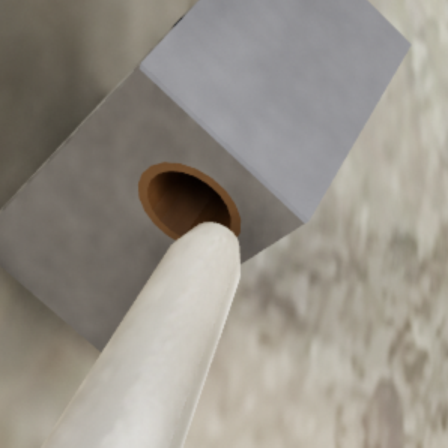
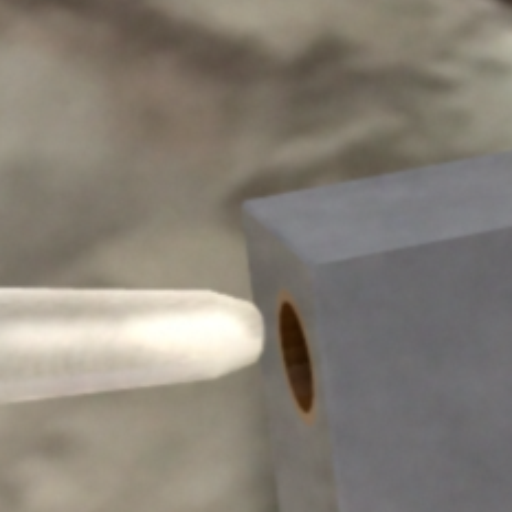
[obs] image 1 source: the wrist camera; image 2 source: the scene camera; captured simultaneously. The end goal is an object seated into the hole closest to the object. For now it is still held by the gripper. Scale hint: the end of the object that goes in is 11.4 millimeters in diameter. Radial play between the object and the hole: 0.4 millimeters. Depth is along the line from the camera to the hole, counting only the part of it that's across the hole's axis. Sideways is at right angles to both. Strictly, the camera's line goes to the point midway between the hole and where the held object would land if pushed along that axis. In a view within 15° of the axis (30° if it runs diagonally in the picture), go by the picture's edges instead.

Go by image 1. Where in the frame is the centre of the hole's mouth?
x=188, y=208

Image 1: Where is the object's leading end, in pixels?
x=216, y=239

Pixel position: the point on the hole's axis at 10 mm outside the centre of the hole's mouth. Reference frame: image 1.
x=151, y=258

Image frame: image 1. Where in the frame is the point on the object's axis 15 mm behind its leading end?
x=176, y=320

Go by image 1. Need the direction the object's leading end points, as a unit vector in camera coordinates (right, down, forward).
[0.27, -0.56, 0.78]

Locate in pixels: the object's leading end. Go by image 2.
x=257, y=332

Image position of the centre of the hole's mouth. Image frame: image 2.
x=296, y=357

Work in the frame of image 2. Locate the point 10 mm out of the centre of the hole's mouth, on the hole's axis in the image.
x=206, y=375

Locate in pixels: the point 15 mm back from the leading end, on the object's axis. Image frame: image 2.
x=119, y=338

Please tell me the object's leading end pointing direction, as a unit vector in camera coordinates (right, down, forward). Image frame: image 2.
[0.95, -0.04, 0.31]

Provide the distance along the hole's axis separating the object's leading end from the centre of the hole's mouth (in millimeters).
4.8 mm

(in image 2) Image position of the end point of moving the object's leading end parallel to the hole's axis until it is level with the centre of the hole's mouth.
x=301, y=323

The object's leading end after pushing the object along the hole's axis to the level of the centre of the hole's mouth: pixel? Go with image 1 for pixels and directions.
x=233, y=214

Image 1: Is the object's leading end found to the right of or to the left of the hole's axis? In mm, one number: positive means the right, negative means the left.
+5.2

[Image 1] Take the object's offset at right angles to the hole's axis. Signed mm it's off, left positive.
-5.2 mm

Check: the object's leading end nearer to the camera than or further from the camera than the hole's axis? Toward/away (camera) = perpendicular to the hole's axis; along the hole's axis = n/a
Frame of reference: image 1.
Nearer

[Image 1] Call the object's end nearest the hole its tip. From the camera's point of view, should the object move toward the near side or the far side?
Toward the far side.

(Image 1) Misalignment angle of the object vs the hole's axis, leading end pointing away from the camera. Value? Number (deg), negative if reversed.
+9.0

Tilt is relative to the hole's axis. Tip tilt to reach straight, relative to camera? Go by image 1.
9.0° toward the camera.

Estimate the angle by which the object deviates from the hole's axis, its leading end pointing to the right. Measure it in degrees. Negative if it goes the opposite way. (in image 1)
-5.2

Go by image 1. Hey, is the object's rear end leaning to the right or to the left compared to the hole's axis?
Right
